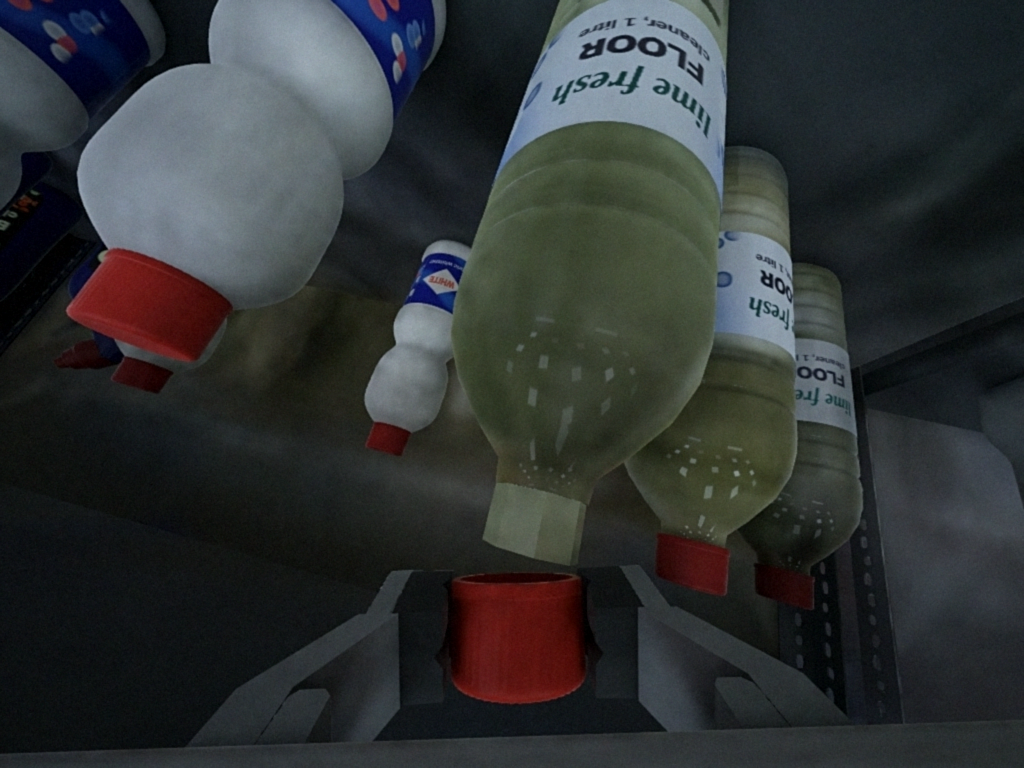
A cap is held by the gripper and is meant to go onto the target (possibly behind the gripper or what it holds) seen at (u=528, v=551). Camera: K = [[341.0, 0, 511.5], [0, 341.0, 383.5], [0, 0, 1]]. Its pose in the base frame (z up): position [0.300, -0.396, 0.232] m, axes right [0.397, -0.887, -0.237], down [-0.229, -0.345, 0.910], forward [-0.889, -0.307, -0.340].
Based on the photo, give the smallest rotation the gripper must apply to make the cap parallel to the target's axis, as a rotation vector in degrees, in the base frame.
[-12, -10, 0]
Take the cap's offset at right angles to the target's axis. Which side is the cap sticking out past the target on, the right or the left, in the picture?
left
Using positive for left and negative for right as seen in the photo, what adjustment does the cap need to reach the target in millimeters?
-1.7 mm
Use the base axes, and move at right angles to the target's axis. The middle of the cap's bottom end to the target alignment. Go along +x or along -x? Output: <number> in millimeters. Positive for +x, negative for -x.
-5.2
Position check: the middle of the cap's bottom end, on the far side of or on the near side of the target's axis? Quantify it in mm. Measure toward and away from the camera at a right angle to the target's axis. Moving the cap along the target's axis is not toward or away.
Can't tell exactly from this view: somewhere between 17.0 mm to the near side and 5.0 mm to the near side. I'd look again from closer, or from another side.
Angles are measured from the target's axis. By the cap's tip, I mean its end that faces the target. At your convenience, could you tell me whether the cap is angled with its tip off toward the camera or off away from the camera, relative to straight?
Away
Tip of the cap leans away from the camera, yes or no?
Yes
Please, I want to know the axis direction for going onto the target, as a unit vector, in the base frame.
[0.00, 0.00, -1.00]
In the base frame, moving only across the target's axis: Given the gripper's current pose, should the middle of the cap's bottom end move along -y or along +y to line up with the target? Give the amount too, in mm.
-y, 4.6 mm
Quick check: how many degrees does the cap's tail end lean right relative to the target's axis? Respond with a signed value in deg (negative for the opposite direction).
15
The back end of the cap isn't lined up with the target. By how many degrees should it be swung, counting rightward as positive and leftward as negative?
-15°
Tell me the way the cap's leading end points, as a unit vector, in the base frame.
[-0.18, 0.20, -0.96]
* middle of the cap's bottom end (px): [516, 577]
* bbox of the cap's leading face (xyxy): [450, 572, 581, 584]
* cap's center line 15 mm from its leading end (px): [518, 655]
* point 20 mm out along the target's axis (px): [510, 640]
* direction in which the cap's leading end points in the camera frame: [-0.02, -0.91, 0.42]
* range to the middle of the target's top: 10.0 cm
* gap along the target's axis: 5.6 mm
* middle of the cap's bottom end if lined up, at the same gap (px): [524, 574]
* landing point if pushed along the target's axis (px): [521, 552]
